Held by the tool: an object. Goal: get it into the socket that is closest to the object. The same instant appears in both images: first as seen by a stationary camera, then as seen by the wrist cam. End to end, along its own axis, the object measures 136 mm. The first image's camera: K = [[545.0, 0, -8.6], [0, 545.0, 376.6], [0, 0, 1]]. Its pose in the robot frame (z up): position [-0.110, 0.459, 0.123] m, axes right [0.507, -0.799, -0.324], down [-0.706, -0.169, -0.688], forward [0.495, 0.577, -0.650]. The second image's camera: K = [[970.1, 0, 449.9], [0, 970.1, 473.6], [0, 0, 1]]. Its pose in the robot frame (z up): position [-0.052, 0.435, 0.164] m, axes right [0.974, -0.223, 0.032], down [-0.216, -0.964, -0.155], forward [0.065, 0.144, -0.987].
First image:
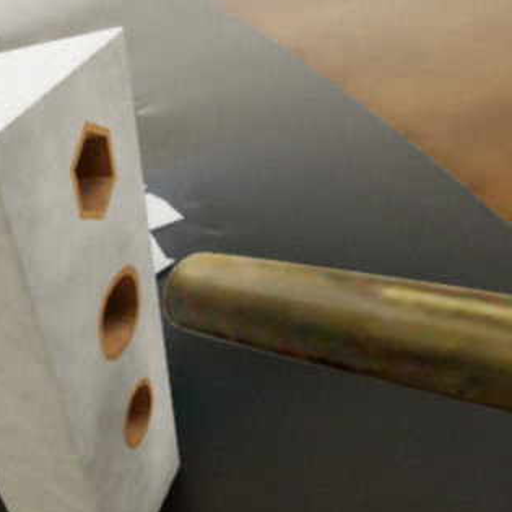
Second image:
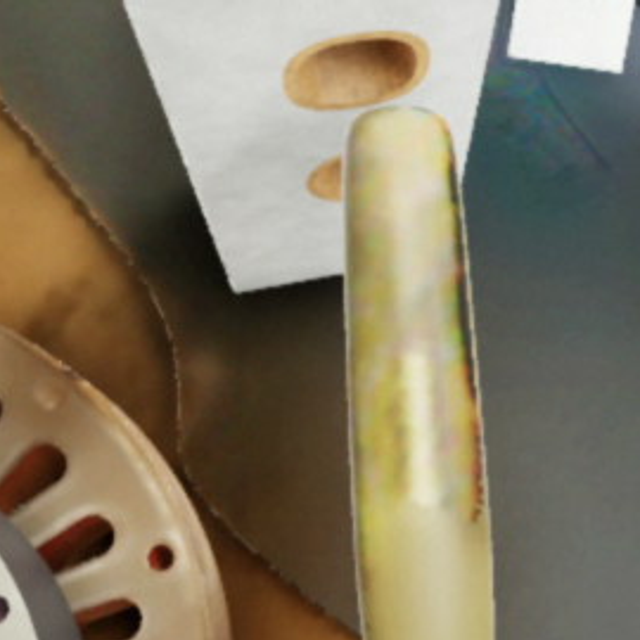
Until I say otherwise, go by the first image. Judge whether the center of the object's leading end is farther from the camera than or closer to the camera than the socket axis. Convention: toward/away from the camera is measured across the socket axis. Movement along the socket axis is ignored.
closer
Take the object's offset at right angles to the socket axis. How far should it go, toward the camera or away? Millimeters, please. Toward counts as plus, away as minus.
-0.7 mm
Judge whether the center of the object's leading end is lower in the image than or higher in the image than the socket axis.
higher
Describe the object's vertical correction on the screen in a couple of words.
Move it down
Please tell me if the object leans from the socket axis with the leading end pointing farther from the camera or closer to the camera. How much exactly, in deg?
farther, 7 deg
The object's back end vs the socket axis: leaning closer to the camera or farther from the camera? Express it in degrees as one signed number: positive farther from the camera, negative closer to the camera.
-7
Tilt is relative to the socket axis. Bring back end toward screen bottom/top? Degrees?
Toward screen top, 7°
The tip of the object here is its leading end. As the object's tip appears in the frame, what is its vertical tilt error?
Tip tilted up
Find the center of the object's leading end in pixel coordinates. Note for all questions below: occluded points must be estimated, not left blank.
(175, 287)
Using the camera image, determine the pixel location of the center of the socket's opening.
(121, 313)
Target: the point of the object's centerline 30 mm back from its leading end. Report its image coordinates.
(401, 332)
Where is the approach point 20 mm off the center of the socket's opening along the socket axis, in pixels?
(246, 327)
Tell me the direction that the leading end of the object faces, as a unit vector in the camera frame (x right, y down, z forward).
[-0.71, -0.29, 0.64]
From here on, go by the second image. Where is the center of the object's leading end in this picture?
(397, 121)
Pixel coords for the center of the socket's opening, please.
(357, 73)
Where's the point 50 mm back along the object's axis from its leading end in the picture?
(424, 590)
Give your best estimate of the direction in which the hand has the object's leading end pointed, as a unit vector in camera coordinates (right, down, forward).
[-0.06, -0.99, 0.14]
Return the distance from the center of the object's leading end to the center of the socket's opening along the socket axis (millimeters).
8.9 mm
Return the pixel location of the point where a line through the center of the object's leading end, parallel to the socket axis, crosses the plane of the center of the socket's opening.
(379, 46)
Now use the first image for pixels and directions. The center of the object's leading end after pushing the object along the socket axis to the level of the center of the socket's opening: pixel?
(123, 283)
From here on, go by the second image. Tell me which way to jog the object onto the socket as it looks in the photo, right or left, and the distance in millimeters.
Left, 3.1 millimeters
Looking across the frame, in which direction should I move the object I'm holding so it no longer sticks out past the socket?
To the left.
